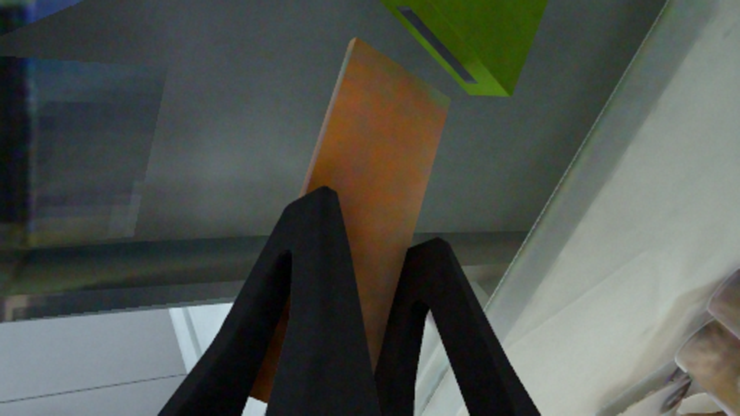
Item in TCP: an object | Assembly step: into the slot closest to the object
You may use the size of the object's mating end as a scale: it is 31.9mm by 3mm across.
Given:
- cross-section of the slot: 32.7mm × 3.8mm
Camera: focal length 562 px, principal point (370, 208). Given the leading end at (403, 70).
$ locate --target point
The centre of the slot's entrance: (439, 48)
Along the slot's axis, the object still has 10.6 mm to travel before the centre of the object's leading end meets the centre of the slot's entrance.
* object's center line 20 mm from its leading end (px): (381, 140)
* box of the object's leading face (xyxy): [350, 36, 451, 99]
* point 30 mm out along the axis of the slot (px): (398, 150)
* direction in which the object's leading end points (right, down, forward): [0.28, -0.93, 0.24]
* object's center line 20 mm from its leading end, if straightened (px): (374, 139)
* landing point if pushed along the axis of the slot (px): (418, 34)
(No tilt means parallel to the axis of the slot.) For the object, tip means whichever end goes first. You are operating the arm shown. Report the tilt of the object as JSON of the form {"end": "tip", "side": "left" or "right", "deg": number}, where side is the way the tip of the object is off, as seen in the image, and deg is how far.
{"end": "tip", "side": "left", "deg": 5}
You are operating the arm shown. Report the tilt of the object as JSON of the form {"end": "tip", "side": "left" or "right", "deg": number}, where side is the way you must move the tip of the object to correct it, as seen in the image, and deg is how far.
{"end": "tip", "side": "right", "deg": 5}
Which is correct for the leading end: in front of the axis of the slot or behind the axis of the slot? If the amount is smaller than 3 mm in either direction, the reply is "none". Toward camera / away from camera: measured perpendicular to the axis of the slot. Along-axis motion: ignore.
none
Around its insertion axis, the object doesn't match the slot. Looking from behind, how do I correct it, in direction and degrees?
Clockwise by 16°
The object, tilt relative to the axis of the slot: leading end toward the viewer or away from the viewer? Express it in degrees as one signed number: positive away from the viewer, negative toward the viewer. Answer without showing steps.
+6
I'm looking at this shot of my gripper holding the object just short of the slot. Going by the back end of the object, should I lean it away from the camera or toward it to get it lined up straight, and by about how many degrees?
Away from the camera, 6°
